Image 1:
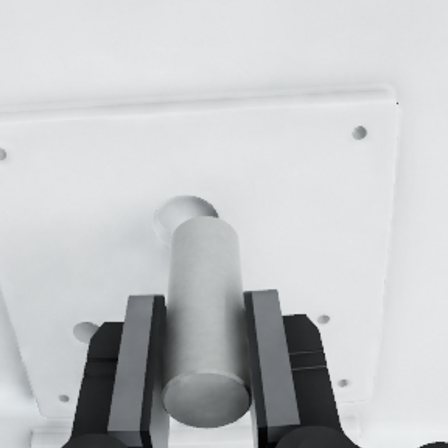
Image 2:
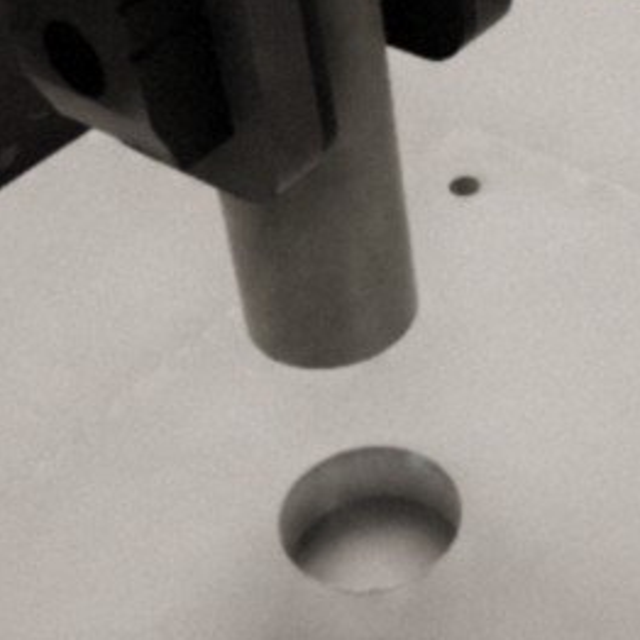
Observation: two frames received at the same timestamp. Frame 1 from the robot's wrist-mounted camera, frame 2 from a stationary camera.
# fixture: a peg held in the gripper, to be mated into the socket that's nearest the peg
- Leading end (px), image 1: (204, 243)
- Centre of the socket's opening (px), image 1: (186, 223)
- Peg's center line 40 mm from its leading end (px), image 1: (206, 364)
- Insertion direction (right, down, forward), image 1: [-0.06, -0.43, 0.90]
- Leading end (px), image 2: (332, 311)
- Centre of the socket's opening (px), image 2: (369, 514)
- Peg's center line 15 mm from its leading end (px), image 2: (310, 183)
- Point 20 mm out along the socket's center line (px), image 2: (348, 358)
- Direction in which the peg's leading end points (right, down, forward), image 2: [0.08, 0.83, 0.55]
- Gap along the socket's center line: 18.4 mm
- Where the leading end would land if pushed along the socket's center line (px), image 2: (352, 452)
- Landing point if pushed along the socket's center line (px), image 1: (203, 201)
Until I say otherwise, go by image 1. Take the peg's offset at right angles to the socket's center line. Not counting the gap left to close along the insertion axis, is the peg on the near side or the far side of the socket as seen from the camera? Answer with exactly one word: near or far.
near
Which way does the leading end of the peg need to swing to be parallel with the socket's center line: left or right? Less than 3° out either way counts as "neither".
neither
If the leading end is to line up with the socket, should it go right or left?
Left
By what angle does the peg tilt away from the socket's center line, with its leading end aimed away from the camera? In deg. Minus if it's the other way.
+1
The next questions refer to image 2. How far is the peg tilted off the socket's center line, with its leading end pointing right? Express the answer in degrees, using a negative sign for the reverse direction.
+1
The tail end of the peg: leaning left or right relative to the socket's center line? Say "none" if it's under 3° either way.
none
